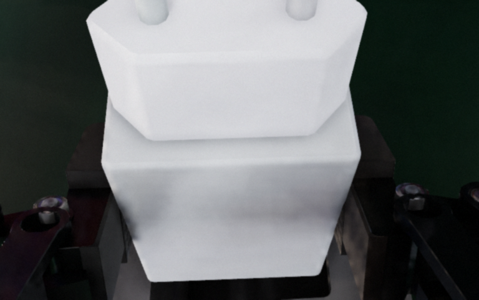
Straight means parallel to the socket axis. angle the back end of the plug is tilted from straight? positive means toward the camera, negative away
+3°
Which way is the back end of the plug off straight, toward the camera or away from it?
Toward the camera, by 3°.
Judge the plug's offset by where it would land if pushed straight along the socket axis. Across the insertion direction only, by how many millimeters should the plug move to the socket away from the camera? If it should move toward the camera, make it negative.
-2 mm
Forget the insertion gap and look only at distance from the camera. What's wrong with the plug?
Too far from the camera.
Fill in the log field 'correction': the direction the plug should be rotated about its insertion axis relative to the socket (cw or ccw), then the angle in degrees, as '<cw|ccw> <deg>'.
cw 2
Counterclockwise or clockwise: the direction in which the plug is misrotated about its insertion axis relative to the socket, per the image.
counterclockwise
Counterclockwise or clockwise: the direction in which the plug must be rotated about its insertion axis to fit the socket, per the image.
clockwise
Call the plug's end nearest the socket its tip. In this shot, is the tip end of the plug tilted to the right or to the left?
It's tilted to the left.
